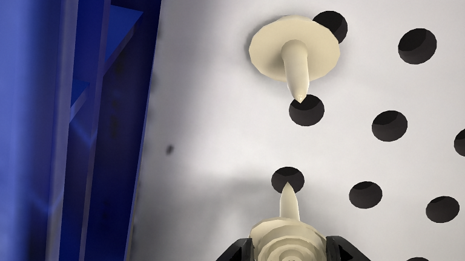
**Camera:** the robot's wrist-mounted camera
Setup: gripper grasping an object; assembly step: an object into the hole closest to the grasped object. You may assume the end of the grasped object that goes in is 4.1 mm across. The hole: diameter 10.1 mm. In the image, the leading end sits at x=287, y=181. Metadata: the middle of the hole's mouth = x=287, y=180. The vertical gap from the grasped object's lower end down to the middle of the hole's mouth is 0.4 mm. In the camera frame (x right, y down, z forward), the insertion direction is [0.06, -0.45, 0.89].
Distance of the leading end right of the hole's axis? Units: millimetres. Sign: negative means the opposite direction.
-0.1
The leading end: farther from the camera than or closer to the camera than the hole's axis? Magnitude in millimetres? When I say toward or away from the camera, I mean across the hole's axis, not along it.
0.0 mm
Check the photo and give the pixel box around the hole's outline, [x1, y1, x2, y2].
[271, 166, 304, 194]
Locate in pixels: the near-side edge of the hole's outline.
x=287, y=166
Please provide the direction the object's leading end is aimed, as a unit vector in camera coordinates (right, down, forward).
[0.06, -0.45, 0.89]
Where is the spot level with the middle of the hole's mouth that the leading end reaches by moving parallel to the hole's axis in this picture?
x=287, y=180
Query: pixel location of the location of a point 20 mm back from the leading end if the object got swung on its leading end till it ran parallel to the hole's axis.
x=289, y=220
